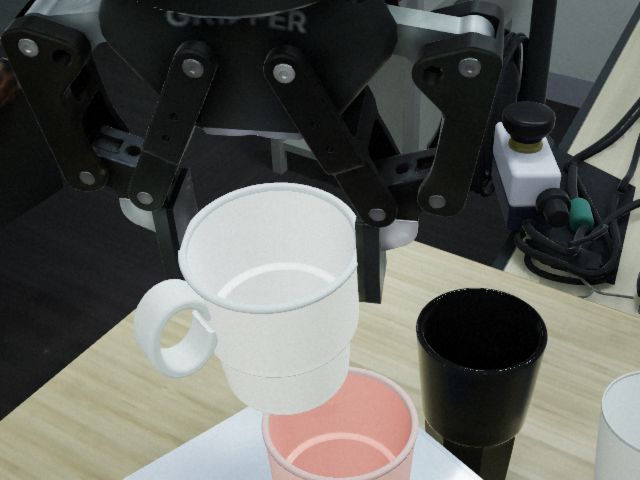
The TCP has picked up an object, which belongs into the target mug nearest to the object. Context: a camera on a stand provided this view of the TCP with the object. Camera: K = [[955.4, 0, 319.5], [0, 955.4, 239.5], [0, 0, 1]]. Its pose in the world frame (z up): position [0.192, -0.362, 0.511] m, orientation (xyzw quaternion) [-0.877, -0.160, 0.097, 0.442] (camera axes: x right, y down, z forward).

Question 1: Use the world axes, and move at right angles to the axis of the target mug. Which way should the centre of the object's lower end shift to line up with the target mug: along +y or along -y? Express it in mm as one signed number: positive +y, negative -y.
+5.3
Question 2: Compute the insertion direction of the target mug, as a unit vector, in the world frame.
[0.00, 0.00, -1.00]
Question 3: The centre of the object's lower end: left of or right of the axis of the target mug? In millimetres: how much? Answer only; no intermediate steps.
19.2 mm left
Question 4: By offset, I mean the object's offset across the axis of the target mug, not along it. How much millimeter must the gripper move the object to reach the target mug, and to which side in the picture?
19.2 mm to the right
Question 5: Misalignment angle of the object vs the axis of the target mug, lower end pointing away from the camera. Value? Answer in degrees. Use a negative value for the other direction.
+7
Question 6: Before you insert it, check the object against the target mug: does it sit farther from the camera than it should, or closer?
Farther
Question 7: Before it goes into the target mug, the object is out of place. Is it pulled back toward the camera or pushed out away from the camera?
Pushed out
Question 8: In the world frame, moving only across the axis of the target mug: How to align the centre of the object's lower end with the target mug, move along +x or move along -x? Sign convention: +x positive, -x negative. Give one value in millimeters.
+18.7
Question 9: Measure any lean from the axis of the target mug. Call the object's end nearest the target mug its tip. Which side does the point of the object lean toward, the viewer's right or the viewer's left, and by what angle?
The viewer's right, 2°
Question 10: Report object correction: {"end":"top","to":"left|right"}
{"end":"top","to":"right"}
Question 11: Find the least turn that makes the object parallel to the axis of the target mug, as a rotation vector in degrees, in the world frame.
[-7, -1, 0]
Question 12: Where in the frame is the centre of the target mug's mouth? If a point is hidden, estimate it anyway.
(339, 420)
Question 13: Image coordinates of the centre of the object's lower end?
(287, 367)
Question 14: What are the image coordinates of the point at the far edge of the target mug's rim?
(336, 369)
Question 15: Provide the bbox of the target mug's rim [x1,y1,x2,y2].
[268, 369, 411, 476]
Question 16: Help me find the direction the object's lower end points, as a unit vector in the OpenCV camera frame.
[0.07, 0.73, 0.68]
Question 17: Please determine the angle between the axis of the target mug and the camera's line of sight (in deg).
43
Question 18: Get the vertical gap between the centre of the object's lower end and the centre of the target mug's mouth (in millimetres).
27.5
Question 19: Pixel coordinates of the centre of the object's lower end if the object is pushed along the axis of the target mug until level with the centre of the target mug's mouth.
(291, 417)
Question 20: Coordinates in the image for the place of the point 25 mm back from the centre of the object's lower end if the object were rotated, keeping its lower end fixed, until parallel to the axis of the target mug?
(284, 317)
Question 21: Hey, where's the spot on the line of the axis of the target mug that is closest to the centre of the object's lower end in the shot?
(338, 369)
